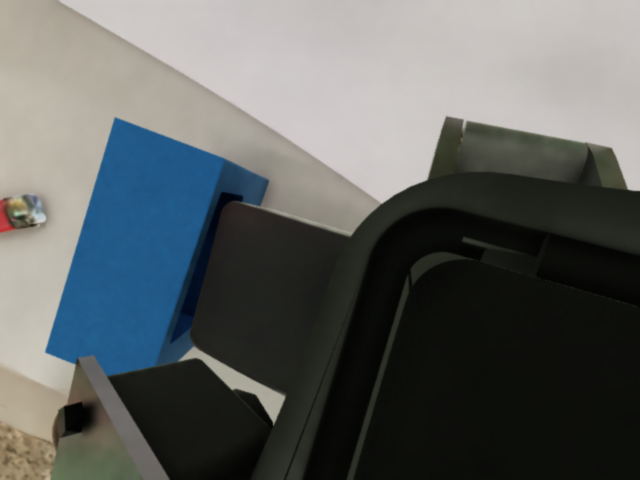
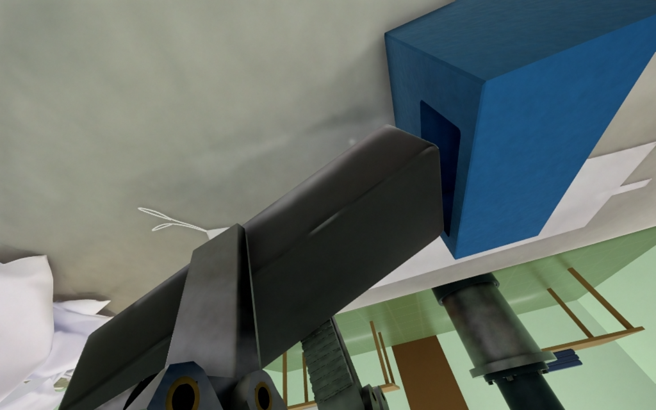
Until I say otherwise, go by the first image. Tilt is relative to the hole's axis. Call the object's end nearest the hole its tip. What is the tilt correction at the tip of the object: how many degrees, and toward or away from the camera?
19.1° toward the camera

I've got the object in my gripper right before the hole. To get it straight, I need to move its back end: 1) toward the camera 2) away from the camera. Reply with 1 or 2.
2
